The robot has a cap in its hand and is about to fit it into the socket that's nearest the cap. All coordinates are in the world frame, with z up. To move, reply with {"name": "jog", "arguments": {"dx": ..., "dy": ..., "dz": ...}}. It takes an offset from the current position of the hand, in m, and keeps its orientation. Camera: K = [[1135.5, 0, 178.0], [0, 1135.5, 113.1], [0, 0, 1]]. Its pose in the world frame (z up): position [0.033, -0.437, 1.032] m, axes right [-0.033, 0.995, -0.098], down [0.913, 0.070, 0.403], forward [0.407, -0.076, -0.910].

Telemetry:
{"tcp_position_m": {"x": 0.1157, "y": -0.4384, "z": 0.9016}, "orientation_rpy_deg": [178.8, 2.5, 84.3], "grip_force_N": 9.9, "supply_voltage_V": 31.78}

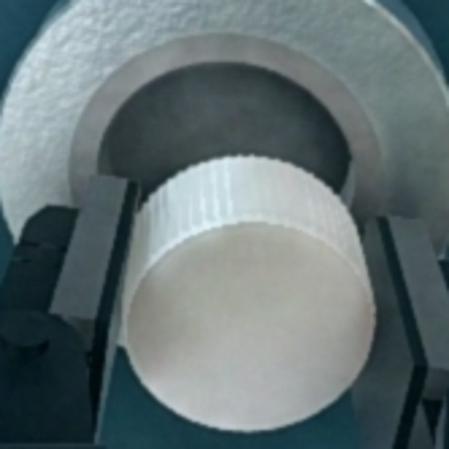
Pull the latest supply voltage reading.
31.78 V
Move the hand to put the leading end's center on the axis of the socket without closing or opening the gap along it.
{"name": "jog", "arguments": {"dx": -0.0091, "dy": -0.0033, "dz": 0.0000}}
